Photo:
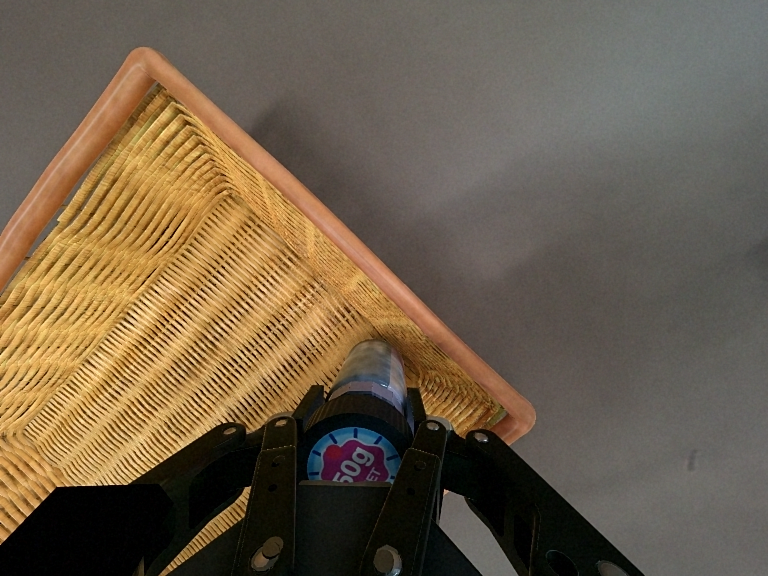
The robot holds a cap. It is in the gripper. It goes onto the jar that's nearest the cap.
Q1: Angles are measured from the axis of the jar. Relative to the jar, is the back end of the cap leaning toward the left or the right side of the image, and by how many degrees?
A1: Toward the right side, 2 degrees
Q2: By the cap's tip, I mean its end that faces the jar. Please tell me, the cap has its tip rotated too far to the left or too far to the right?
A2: Too far to the left.
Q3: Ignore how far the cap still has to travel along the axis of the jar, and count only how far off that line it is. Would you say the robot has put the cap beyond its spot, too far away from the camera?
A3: No
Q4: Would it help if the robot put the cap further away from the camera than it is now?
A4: Yes
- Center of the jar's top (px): x=361, y=431
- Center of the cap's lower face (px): x=358, y=445
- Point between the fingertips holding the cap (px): x=366, y=401
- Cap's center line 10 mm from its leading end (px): x=355, y=463
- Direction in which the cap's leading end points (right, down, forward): [0.02, -0.14, 0.99]
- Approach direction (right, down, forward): [0.06, -0.12, 0.99]
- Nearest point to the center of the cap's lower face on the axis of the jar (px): x=357, y=450
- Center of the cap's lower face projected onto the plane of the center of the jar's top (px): x=362, y=427
